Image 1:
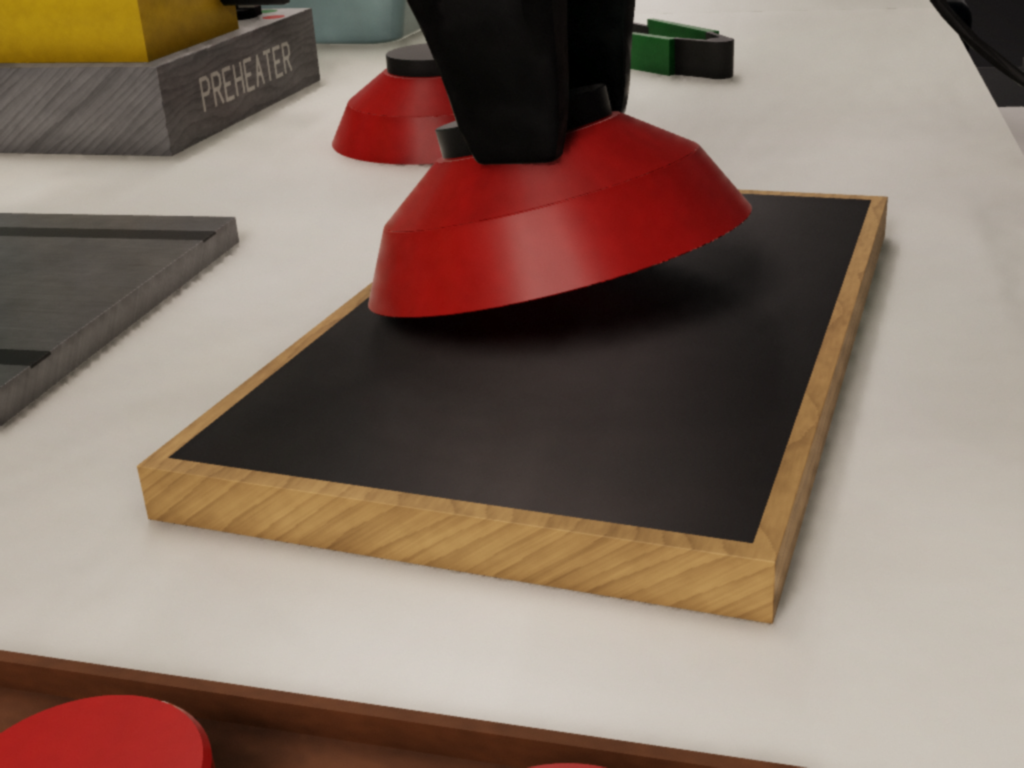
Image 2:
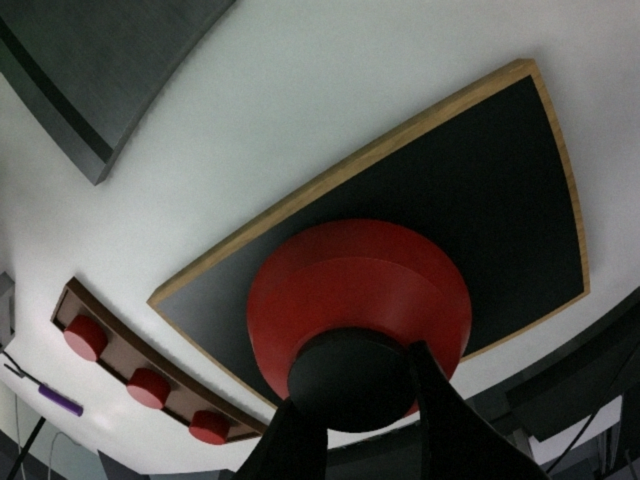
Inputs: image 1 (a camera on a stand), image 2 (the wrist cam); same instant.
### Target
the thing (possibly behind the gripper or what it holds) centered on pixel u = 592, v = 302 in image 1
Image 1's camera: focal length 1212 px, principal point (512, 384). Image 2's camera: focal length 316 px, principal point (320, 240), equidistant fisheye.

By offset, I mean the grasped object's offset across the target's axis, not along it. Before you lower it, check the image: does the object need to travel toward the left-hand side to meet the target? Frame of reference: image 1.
No
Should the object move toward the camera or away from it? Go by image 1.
away
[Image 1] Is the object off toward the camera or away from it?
toward
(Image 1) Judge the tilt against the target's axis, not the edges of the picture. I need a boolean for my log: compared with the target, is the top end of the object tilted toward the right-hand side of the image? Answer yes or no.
no
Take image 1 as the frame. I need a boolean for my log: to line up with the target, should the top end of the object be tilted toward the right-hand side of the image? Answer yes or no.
yes
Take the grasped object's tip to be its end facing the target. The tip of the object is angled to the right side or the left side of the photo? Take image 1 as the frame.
It is angled to the right side.
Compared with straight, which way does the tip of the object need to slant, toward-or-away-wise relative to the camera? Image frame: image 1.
Away from the camera
